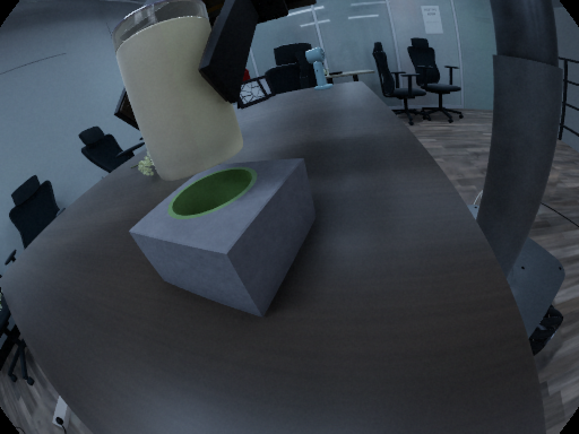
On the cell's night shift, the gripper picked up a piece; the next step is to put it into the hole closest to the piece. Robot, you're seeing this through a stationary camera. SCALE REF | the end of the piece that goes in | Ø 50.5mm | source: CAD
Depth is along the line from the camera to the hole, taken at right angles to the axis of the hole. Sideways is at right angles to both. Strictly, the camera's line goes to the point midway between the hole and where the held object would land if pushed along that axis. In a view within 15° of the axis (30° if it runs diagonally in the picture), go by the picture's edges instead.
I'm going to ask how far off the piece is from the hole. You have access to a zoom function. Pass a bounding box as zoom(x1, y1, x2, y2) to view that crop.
zoom(70, 0, 370, 300)
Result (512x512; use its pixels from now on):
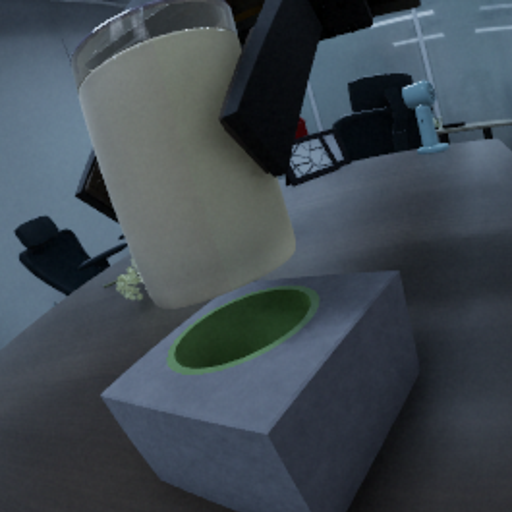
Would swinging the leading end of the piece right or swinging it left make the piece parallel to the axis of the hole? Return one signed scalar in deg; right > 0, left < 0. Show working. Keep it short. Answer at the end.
Leading end at (225, 273)
50 mm back along its center line: (175, 128)
If it were straight, that would be at (172, 129)
The difference has a component of 3.0 px right
At about 3.33 px/mm, that's 3.0 / 3.33 = 0.9 mm
Its top leans asin(0.9 / 50) = 1° that way, so its leading end points left
=> 1
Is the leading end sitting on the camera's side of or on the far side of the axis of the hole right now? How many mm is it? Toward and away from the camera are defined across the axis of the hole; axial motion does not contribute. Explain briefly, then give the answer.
Leading end at (225, 273), hole at (240, 323)
Gap along the axis ≈ 19.0 mm
Pushed straight in, it lands at (245, 323)
Its miss has a component of 1.8 px towards the camera
Scale that way ≈ 1.05 px/mm
Offset = 1.8 / 1.05 = 1.7 mm
=> camera's side, 1.7 mm
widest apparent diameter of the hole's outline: 148 px
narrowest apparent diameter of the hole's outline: 55 px
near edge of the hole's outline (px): (252, 353)
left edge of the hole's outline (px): (174, 355)
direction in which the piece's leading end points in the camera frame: [0.22, 0.81, 0.54]
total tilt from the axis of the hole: 2°
